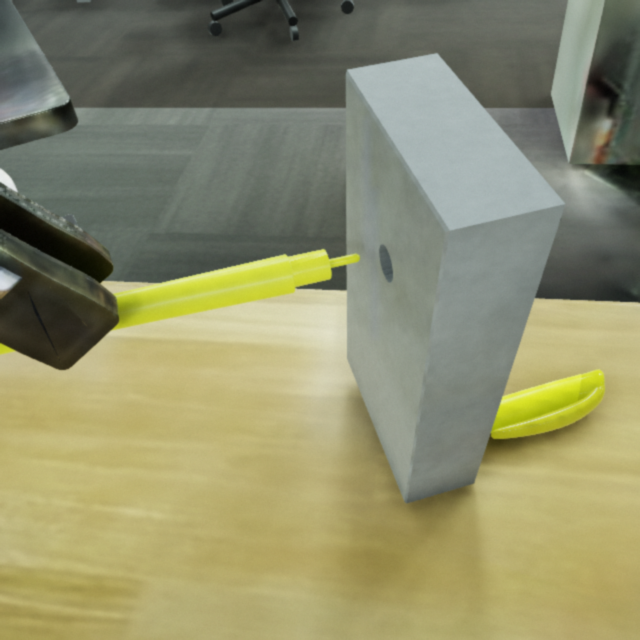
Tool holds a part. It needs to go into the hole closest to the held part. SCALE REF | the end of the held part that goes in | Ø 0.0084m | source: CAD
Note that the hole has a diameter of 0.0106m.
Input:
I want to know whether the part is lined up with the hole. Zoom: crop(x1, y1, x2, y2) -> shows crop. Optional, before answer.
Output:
crop(260, 140, 430, 310)
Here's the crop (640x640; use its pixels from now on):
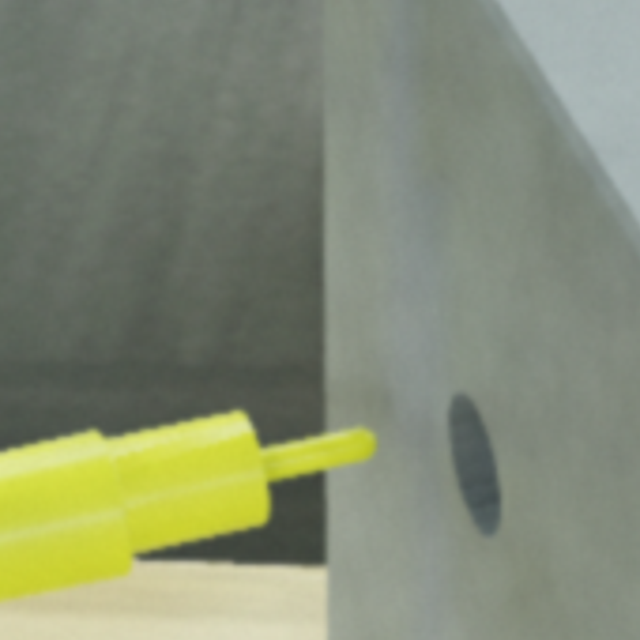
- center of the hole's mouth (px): (474, 465)

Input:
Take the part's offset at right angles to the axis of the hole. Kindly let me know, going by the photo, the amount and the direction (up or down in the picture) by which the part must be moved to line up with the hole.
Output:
Down, 3 mm

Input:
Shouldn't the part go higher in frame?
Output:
No
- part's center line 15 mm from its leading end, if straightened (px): (180, 486)
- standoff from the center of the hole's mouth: 5 mm
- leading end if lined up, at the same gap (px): (412, 479)
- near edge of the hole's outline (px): (495, 460)
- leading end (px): (375, 441)

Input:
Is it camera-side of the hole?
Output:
No.

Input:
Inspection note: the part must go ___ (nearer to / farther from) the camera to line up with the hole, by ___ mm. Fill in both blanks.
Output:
Nearer to, 8 mm

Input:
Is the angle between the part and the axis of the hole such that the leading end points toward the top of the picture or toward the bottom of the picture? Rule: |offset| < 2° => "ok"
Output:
ok
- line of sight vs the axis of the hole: 74°

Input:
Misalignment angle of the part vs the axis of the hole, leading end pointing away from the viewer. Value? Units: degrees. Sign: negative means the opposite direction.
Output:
+2

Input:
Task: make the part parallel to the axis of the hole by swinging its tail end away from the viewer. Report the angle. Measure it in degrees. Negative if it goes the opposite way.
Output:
+2
